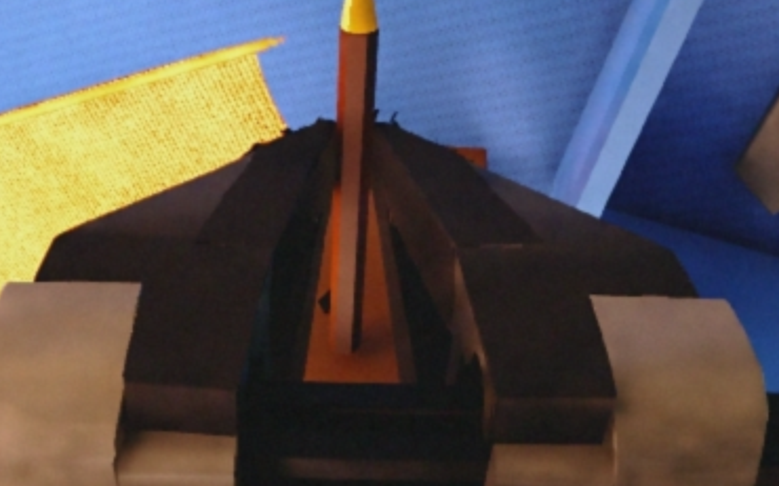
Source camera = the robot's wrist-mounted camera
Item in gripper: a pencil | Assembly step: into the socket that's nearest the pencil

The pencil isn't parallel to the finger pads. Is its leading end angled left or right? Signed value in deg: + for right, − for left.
-1
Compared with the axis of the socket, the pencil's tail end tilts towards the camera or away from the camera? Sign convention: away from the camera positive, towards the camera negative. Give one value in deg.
-1
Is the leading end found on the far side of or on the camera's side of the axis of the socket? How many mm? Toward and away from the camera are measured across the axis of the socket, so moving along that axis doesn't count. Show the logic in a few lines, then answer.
Leading end at (344, 345), socket at (338, 301)
Gap along the axis ≈ 2.1 mm
Pushed straight in, it lands at (345, 352)
Its miss has a component of 51.4 px towards the camera
Scale that way ≈ 2.97 px/mm
Offset = 51.4 / 2.97 = 17.3 mm
So: Camera's side, 17.3 mm
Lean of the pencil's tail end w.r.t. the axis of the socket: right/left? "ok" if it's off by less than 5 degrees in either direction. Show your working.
Leading end at (344, 345)
50 mm back along its center line: (354, 154)
If it were straight, that would be at (315, 155)
The difference has a component of 39.4 px right
At about 5.25 px/mm, that's 39.4 / 5.25 = 7.5 mm
Its tail end leans asin(7.5 / 50) = 9° that way, so its leading end points left
So: Right
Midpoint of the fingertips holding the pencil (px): (353, 144)
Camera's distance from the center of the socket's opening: 20.6 cm
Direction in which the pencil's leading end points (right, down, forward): [-0.03, 0.84, 0.54]
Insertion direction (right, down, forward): [0.12, 0.84, 0.53]
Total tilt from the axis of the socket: 9 degrees
